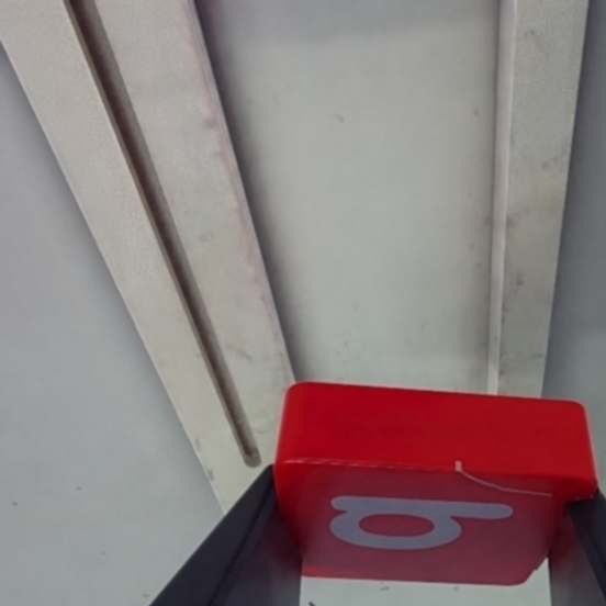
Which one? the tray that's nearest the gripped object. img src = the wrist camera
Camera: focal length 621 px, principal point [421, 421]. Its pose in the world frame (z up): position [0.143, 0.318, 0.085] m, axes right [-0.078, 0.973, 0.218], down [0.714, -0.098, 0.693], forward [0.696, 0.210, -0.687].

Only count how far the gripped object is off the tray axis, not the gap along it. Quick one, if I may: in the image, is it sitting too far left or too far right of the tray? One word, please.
left
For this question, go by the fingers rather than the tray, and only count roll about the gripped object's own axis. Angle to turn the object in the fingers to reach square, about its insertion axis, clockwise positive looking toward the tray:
-9°
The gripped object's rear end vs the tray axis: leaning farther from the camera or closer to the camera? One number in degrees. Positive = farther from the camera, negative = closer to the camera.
9
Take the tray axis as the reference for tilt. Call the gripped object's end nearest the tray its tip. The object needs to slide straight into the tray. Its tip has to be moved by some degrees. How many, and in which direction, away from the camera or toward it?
9 degrees, away from the camera.
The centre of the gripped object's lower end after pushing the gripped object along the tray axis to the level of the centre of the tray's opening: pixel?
[382, 328]
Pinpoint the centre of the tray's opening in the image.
[393, 326]
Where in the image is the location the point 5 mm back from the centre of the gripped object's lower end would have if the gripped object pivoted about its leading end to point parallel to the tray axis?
[432, 497]
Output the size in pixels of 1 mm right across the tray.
6.5
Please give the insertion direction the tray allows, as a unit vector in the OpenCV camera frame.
[-0.22, -0.69, 0.69]
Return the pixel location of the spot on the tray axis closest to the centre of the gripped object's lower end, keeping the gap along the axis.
[437, 463]
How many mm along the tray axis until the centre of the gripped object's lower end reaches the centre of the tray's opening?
28.4 mm
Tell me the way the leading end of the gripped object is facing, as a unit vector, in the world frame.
[-0.22, 0.20, -0.96]
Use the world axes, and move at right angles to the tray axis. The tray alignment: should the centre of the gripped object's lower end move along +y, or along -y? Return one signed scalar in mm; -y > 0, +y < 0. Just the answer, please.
-1.8
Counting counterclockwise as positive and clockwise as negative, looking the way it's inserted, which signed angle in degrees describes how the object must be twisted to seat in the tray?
9°
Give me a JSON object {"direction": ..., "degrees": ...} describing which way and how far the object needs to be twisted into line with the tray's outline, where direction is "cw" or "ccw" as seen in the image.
{"direction": "ccw", "degrees": 9}
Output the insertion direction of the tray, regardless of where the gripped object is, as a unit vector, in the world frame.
[0.00, 0.00, -1.00]
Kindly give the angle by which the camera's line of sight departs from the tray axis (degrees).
38
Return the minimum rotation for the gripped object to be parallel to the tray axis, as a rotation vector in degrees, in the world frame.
[-12, -13, 0]
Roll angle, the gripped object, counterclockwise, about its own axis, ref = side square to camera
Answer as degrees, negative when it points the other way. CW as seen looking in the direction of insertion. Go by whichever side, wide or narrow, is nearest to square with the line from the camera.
-7
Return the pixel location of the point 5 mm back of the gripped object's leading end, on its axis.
[423, 503]
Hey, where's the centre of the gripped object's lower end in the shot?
[423, 465]
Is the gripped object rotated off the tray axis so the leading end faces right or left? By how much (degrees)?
15° right
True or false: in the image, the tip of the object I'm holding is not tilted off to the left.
True
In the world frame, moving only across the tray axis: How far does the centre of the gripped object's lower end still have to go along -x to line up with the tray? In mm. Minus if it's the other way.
0.2
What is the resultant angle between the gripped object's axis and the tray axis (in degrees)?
17
